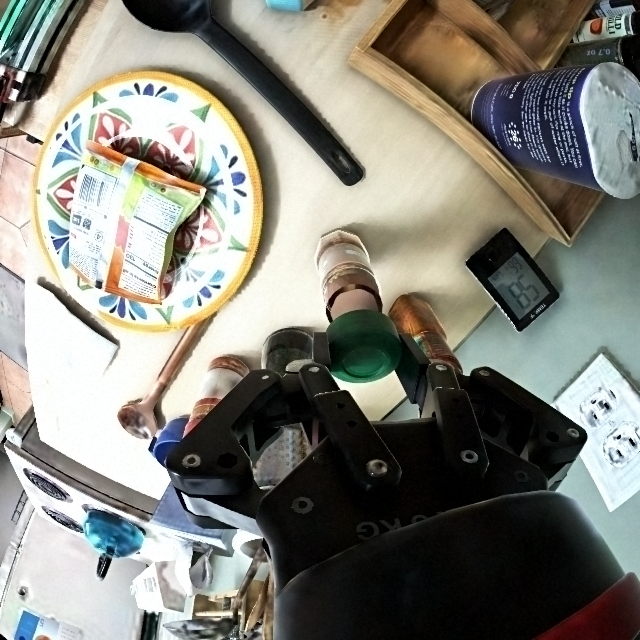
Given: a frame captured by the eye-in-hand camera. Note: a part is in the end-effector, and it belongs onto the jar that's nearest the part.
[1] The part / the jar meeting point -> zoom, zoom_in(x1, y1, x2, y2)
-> zoom_in(280, 270, 400, 390)
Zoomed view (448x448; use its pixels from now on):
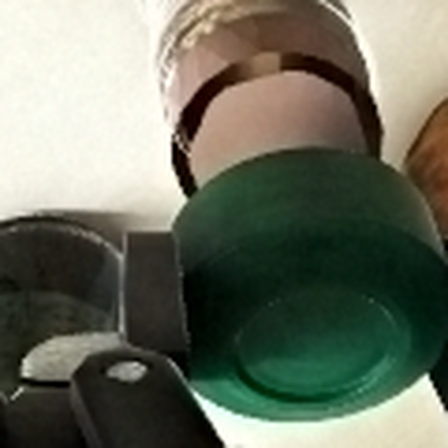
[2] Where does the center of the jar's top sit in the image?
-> x=278, y=151
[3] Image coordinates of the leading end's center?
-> x=300, y=252
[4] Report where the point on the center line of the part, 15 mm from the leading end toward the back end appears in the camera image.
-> x=312, y=327
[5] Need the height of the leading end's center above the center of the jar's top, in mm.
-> 26 mm
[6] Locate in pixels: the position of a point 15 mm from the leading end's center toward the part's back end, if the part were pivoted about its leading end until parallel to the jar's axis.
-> x=316, y=315
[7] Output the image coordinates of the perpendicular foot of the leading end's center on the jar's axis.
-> x=300, y=240
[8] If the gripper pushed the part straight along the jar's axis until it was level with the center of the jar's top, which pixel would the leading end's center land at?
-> x=278, y=162
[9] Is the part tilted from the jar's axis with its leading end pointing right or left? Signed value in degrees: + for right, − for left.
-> 3
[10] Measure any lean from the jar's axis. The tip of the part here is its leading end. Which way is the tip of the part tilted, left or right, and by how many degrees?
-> Right, 3 degrees
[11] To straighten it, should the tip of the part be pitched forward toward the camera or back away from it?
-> The tip should be pitched back away from the camera.
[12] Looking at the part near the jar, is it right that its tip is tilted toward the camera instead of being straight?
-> Yes
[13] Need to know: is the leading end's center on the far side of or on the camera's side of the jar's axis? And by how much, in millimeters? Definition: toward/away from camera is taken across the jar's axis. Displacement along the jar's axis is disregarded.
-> Far side, 2 mm
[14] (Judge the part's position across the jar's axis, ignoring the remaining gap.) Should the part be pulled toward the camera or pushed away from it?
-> pulled
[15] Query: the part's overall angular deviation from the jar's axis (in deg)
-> 9 deg
